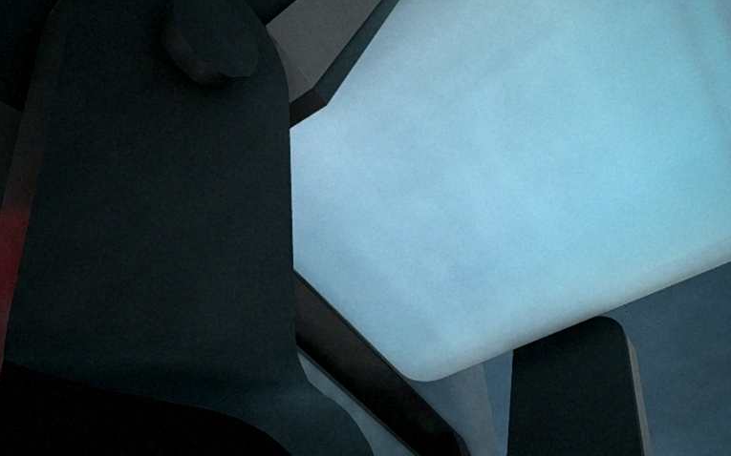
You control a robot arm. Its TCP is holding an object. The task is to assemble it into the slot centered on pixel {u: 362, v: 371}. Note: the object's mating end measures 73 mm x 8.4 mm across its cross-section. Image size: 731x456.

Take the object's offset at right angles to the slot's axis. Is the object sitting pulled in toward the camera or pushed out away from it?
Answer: Pulled in toward the camera, 2.1 mm.

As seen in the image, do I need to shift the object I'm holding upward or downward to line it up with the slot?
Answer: downward

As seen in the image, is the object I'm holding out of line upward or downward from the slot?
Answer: upward
